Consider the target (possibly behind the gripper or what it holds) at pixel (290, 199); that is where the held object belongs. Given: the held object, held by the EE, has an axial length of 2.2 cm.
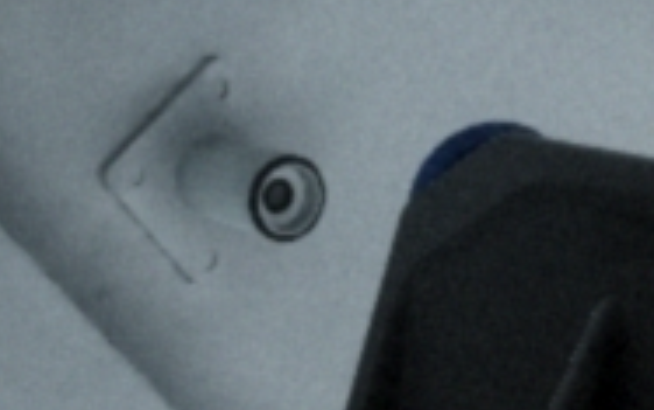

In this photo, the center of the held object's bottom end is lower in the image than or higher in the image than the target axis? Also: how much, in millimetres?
5 mm higher

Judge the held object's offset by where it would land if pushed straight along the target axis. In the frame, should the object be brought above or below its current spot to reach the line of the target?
Below

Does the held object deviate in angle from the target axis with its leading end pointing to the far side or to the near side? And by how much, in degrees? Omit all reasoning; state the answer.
12° to the far side

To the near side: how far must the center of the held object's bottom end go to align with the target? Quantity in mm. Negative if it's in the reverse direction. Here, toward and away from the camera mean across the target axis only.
1

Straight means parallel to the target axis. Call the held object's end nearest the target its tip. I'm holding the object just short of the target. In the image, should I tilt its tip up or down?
Down

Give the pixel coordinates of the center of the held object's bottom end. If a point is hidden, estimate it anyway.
(487, 199)

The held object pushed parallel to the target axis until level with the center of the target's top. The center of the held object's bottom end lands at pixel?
(310, 150)
